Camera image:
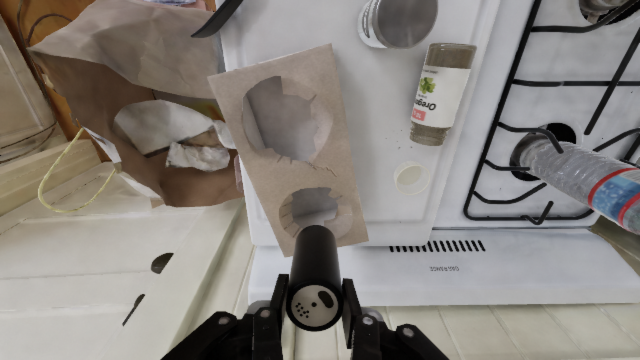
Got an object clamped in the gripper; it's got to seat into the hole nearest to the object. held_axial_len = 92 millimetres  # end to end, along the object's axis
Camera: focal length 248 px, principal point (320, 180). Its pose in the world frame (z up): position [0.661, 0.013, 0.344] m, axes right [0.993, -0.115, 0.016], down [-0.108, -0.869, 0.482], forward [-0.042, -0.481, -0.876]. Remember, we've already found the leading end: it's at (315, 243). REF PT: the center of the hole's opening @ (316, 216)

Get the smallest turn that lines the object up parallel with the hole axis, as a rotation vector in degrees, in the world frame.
[18, -2, 0]

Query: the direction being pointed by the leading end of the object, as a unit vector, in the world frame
[-0.03, -0.32, -0.95]

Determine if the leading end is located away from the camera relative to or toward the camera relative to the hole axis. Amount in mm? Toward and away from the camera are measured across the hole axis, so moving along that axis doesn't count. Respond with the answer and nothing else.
Away, 3.5 mm

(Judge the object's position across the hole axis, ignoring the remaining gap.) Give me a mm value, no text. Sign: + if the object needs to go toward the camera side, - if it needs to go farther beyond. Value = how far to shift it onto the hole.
3.5

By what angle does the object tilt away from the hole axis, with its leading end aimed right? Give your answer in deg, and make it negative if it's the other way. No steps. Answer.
1

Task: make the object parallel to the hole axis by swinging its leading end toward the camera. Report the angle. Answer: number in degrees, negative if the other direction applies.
19

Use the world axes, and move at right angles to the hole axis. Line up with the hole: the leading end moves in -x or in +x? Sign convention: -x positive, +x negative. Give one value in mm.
-0.8

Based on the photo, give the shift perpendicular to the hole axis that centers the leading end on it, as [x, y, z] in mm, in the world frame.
[0.8, 3.4, 0.0]

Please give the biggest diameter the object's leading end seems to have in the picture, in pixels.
41 px

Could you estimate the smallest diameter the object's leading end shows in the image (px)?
38 px

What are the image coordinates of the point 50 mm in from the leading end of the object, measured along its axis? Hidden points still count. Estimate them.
(315, 271)

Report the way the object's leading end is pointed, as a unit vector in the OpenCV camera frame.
[-0.01, -0.18, 0.98]

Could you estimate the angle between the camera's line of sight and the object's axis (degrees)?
25°

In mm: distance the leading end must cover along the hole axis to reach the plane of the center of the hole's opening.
39.8 mm

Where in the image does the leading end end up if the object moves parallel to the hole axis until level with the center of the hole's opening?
(315, 219)
